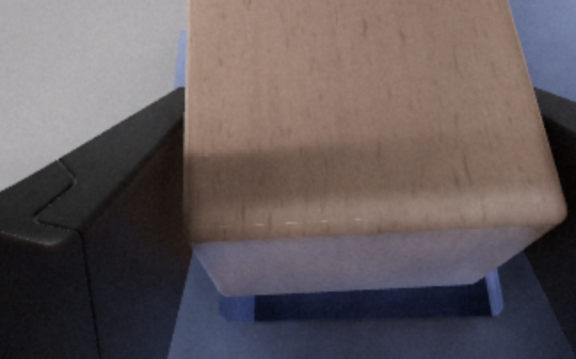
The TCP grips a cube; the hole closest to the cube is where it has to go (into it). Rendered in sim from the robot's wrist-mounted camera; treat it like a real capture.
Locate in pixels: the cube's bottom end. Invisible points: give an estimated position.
[334, 161]
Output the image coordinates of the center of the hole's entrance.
[347, 177]
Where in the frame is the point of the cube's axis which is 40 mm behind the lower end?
[350, 68]
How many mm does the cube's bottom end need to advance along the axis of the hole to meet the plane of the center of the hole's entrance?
6.9 mm
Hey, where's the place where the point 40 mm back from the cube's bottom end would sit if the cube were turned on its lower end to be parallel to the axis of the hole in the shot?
[295, 52]
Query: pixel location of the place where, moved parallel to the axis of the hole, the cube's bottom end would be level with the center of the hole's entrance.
[339, 175]
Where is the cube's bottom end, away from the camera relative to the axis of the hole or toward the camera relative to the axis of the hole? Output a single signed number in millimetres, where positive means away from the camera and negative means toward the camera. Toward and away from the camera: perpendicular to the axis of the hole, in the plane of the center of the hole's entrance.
+1.1
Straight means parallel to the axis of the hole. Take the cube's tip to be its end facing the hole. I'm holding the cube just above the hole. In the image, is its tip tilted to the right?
No
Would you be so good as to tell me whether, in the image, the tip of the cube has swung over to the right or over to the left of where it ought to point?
It has swung 9° over to the left.
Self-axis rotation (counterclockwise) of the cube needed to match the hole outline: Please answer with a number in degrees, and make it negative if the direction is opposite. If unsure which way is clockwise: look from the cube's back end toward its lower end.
-3
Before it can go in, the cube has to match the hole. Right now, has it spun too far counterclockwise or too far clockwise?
counterclockwise
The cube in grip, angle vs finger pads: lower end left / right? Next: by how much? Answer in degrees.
0°
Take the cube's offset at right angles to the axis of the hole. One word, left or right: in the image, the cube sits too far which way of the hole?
left
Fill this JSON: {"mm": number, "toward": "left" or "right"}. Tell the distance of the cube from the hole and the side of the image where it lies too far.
{"mm": 1.3, "toward": "left"}
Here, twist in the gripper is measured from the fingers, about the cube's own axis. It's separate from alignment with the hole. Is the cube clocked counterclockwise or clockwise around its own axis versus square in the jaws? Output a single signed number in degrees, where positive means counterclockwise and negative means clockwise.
+2
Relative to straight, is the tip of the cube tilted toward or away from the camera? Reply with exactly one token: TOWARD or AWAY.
AWAY
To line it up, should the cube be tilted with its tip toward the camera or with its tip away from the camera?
Tilt it 7° with its tip toward the camera.
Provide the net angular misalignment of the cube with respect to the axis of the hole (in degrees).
12°
